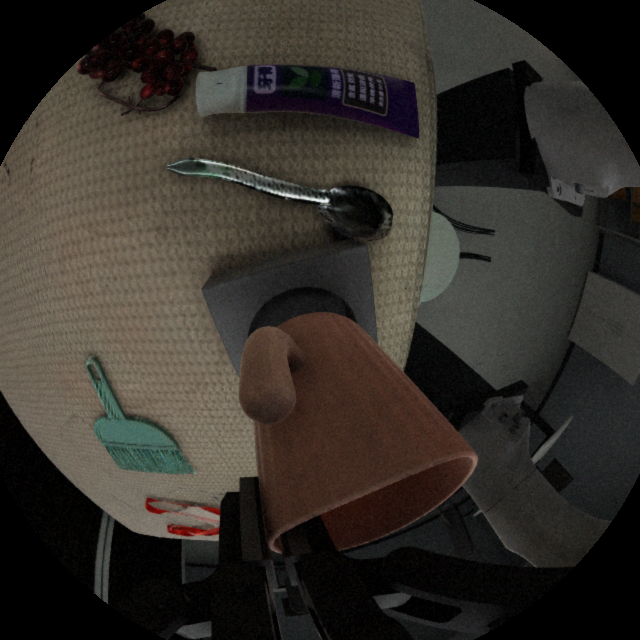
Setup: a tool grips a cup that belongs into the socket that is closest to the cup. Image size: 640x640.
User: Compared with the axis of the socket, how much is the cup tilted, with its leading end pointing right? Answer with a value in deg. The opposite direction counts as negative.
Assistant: -1.2

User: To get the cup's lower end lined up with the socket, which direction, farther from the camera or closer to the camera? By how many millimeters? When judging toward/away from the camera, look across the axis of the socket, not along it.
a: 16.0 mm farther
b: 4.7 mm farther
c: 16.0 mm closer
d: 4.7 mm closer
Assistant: d

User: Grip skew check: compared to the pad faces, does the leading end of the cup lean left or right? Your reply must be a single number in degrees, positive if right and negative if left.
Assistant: 0.6
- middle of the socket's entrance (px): (304, 341)
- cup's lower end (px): (314, 367)
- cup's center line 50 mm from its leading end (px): (340, 429)
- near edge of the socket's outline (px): (286, 290)
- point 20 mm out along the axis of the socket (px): (310, 357)
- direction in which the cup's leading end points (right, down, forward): [-0.26, -0.42, 0.87]
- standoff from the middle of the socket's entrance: 23.8 mm
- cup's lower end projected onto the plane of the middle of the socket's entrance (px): (306, 347)
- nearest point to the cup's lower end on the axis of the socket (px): (312, 361)
